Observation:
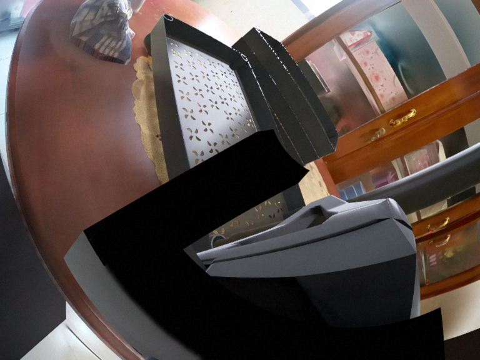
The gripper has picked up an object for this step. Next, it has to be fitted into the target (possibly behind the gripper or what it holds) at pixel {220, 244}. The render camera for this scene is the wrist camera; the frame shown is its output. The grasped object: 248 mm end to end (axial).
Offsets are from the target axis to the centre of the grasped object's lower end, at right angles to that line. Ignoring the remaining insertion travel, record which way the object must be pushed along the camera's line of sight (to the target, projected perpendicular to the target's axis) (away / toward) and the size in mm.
Away, 2.2 mm

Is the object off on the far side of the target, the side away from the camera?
No

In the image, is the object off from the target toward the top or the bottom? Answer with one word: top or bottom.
bottom

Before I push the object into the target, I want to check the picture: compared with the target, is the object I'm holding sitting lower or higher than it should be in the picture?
lower
